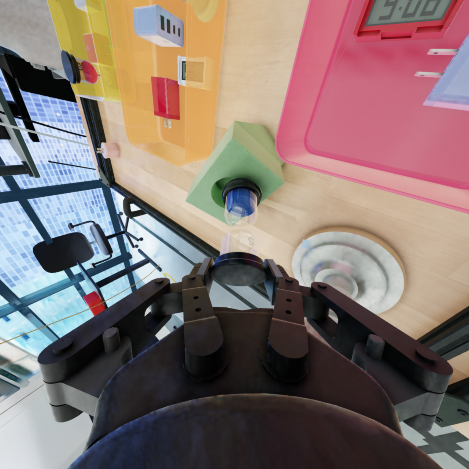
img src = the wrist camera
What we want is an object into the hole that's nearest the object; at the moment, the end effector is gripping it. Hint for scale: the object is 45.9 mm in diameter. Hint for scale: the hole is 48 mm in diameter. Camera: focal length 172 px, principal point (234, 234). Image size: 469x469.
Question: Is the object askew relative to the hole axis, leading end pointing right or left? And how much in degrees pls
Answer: 0 degrees

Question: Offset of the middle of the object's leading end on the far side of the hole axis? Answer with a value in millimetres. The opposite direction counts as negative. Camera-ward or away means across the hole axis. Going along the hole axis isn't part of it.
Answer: -8.2

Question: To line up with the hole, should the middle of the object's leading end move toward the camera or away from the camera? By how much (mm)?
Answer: away, 8.2 mm

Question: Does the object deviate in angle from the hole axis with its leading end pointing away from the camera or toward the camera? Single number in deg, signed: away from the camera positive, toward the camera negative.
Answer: -4

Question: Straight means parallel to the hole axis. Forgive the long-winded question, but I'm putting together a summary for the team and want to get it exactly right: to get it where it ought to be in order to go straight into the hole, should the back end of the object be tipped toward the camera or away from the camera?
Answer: Toward

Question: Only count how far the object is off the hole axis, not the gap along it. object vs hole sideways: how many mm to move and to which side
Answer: 13.4 mm, left

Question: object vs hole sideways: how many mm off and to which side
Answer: 13.4 mm, right

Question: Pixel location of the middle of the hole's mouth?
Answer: (230, 194)

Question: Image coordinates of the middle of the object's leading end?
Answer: (241, 194)

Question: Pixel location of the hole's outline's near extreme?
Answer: (230, 177)

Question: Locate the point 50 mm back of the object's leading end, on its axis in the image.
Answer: (240, 227)

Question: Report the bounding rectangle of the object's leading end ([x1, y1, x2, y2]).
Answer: [222, 177, 261, 208]

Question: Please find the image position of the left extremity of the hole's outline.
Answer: (210, 193)

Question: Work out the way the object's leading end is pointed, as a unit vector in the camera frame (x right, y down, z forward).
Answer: [0.05, -0.81, 0.59]

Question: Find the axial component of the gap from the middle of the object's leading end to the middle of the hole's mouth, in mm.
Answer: 8.5 mm

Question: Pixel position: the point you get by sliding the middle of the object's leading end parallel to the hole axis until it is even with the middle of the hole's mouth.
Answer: (241, 189)
